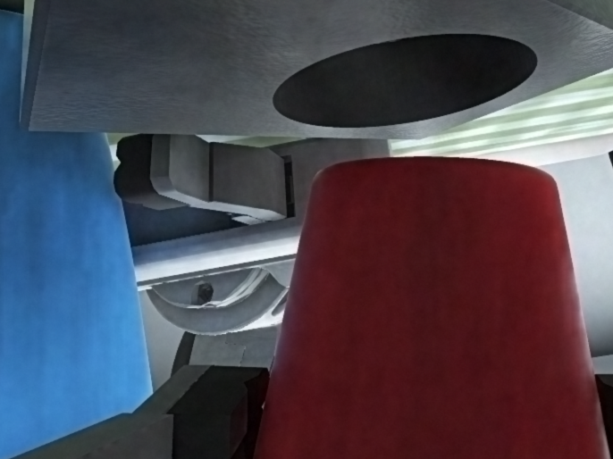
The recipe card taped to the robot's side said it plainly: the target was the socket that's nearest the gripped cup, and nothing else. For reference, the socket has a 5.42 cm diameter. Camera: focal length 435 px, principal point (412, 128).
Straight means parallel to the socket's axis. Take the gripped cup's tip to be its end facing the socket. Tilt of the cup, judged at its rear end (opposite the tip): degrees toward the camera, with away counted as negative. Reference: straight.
3°
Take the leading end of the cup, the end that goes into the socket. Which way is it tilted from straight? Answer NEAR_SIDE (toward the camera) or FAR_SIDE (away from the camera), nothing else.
FAR_SIDE
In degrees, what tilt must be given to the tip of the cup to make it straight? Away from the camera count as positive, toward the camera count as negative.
-3°
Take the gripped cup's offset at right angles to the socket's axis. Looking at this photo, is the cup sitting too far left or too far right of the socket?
It's sitting too far right.
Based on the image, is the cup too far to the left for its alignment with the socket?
No
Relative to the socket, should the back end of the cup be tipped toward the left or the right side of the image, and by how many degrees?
Toward the right side, 10 degrees
